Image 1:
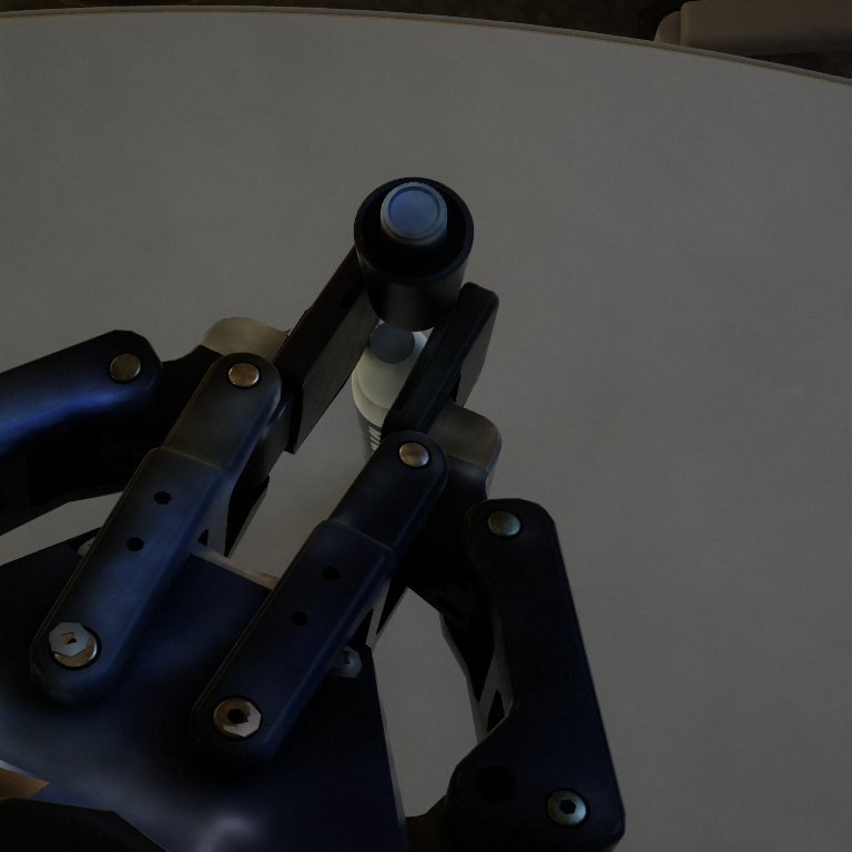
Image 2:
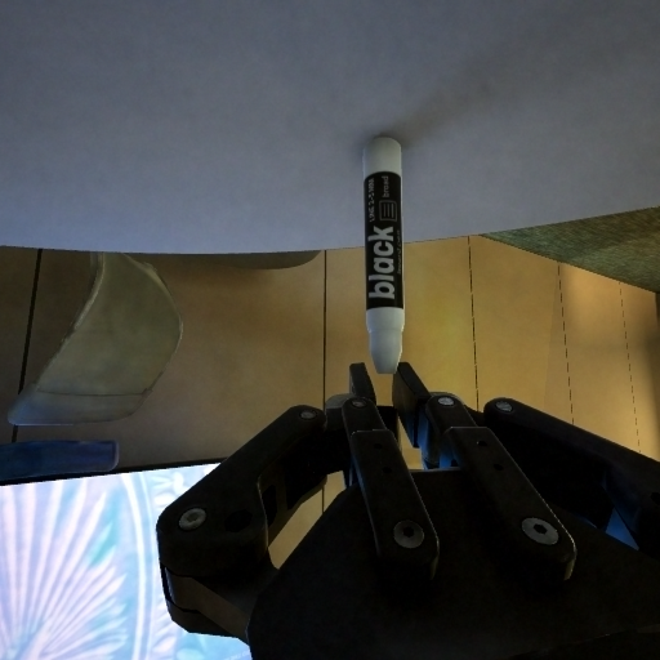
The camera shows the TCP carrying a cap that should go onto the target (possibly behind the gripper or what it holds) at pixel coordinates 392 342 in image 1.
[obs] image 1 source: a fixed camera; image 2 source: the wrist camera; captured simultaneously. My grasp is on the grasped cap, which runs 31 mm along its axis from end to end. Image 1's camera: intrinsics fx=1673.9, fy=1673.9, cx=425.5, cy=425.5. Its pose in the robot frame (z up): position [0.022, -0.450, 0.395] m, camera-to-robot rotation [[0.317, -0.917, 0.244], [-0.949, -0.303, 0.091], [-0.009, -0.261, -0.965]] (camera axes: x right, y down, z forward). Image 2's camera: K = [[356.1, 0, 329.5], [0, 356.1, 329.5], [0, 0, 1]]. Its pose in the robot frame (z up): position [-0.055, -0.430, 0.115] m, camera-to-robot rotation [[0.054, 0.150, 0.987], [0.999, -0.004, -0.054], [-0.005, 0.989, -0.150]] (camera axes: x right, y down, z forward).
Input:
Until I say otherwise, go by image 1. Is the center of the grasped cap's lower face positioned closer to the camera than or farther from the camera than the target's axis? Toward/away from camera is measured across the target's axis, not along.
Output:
farther
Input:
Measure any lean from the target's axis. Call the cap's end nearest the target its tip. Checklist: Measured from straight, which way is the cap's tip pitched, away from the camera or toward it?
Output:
The tip is pitched 5° toward the camera.
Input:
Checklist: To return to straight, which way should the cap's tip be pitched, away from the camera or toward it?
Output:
The tip should be pitched 5° away from the camera.
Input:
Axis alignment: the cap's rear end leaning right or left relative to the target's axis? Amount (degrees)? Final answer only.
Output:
right, 2°
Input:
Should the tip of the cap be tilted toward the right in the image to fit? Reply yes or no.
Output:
yes
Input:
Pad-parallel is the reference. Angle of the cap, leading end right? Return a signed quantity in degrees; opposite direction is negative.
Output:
-1
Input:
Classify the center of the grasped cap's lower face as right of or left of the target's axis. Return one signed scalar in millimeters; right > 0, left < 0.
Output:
4
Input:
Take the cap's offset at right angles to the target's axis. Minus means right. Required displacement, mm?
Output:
4 mm
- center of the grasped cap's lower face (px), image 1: (413, 291)
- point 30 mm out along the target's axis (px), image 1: (387, 285)
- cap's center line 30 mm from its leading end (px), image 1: (414, 211)
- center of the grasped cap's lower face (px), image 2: (380, 407)
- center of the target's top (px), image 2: (386, 373)
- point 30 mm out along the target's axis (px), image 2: (387, 443)
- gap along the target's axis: 15 mm
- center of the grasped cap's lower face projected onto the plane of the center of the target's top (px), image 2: (379, 374)
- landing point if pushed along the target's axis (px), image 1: (414, 320)
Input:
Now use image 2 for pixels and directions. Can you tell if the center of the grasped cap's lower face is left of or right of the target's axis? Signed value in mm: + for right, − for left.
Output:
-3
